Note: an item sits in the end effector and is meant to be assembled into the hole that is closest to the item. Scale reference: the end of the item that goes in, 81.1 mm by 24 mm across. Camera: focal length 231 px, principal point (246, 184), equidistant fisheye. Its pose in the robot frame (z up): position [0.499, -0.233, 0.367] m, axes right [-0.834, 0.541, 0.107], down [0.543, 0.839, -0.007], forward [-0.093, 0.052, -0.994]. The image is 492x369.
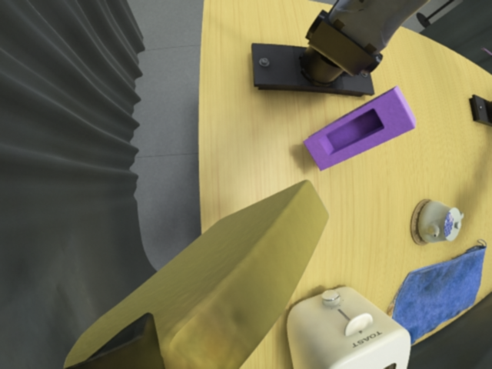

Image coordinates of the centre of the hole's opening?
(349, 133)
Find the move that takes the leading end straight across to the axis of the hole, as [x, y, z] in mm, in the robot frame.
[-2.8, -4.3, 4.3]
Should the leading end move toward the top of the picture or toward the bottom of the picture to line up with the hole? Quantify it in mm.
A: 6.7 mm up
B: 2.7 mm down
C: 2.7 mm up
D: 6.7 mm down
A
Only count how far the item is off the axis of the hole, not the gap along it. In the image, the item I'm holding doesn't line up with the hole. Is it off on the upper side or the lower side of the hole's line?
lower
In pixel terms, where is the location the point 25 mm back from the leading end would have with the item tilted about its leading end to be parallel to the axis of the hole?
(242, 239)
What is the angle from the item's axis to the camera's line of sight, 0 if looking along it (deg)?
42
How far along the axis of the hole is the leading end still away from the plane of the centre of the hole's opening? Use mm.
Can't tell exactly from this far: about 148 to 177 mm. A closer look would settle it.
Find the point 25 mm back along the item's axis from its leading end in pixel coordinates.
(248, 238)
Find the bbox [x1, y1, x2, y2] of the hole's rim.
[318, 107, 385, 155]
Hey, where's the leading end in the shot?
(268, 216)
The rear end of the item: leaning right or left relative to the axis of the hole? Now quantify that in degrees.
9° right
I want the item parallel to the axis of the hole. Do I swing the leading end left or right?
right
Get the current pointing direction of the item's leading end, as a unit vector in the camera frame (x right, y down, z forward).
[0.51, -0.40, 0.76]
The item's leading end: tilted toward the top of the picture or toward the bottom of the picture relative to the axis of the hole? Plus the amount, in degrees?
7° down
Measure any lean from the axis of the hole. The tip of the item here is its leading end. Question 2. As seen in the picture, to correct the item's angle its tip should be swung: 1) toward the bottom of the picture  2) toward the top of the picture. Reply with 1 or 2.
2
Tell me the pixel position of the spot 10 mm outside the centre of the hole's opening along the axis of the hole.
(347, 135)
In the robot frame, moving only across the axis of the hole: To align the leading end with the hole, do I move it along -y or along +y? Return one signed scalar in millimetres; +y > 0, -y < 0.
-4.3
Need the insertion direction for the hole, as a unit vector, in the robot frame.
[-0.84, 0.00, -0.55]
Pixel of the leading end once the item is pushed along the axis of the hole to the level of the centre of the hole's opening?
(348, 138)
